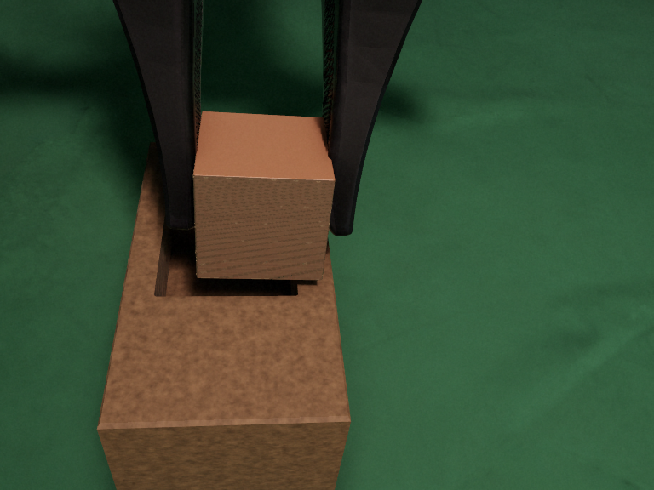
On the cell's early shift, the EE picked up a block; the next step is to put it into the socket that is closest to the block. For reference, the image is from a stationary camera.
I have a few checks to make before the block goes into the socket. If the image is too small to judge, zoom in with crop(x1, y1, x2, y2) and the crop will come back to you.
crop(60, 50, 460, 450)
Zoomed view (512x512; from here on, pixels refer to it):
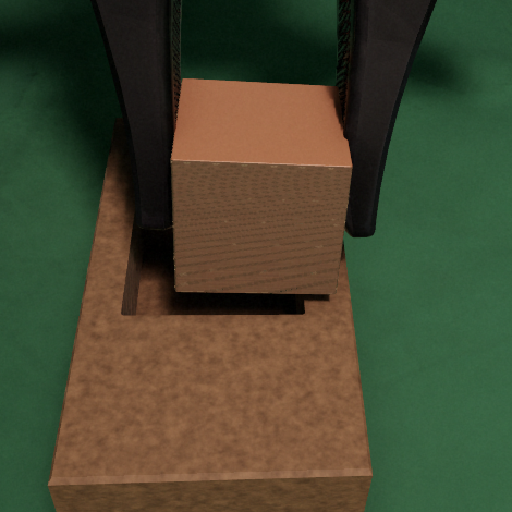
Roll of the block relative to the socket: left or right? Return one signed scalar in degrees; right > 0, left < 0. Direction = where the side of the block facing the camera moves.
0
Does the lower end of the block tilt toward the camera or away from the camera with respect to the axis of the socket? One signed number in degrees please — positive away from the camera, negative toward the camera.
-7
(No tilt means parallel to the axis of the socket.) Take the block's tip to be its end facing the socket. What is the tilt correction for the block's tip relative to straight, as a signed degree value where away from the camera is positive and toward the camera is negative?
+7°
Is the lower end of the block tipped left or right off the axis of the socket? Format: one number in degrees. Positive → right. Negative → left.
-1
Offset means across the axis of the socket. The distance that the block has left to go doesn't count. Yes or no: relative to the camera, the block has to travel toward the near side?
No
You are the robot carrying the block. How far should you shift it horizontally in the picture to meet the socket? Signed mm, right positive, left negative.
-8.2 mm
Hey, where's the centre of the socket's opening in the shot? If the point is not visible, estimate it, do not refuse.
[216, 252]
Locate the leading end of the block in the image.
[256, 246]
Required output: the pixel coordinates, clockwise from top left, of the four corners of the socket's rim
[136, 196], [296, 198], [305, 314], [120, 315]
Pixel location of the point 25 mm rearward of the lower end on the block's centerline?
[261, 140]
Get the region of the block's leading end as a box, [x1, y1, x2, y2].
[174, 201, 336, 295]
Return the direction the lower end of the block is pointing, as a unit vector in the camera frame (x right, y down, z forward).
[-0.10, 0.78, 0.62]
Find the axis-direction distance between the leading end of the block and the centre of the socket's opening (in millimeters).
3.2 mm
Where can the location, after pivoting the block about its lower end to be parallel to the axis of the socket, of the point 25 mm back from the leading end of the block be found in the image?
[258, 149]
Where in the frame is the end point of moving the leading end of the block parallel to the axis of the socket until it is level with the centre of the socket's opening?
[255, 256]
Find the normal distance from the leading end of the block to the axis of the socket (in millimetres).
8.3 mm
